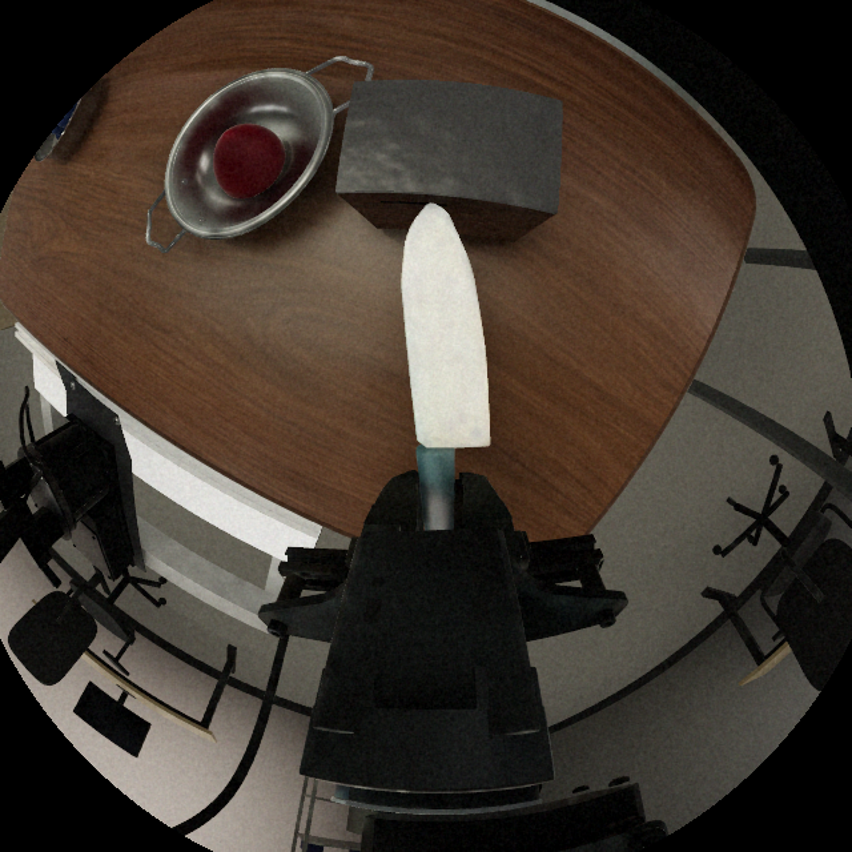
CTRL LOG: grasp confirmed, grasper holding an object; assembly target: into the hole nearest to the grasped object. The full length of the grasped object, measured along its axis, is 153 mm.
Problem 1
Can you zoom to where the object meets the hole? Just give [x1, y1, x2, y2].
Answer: [290, 160, 620, 490]
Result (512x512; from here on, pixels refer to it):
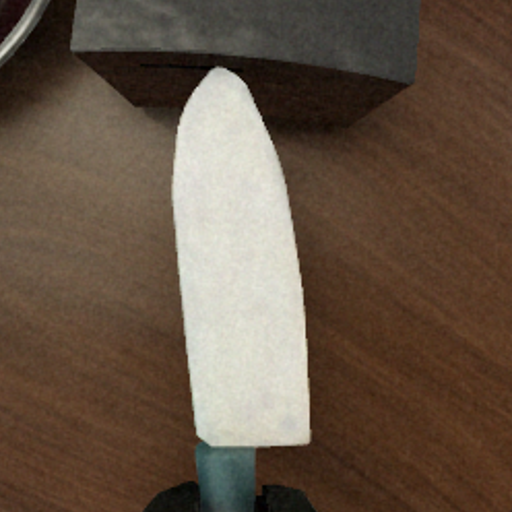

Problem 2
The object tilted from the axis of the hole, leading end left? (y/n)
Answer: Yes

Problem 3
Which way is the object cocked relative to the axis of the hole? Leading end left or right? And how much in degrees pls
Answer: Left, 9 degrees

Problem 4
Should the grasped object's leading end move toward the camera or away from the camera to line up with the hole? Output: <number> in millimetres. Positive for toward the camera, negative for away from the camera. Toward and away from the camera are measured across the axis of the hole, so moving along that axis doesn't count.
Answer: -9.9

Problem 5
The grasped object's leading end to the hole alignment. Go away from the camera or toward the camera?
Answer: Away

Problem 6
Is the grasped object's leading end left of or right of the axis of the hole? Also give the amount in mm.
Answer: Right, 6.0 mm

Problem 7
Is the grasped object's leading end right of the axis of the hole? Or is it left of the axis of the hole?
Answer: Right

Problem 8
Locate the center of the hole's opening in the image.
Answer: (191, 67)

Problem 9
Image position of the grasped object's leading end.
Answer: (219, 67)

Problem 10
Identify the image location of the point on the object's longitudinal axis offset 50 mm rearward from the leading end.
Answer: (234, 301)

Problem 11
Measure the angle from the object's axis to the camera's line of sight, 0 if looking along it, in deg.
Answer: 74 degrees

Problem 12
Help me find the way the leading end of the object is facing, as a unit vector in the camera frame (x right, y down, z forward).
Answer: [-0.07, -0.92, -0.38]

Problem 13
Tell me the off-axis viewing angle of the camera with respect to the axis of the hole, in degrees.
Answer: 75 degrees

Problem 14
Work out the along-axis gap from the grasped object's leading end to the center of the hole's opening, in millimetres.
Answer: 2.2 mm

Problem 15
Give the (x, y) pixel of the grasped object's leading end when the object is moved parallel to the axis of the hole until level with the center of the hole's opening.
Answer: (220, 57)

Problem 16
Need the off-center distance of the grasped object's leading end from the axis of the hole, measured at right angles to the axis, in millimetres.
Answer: 11.6 mm
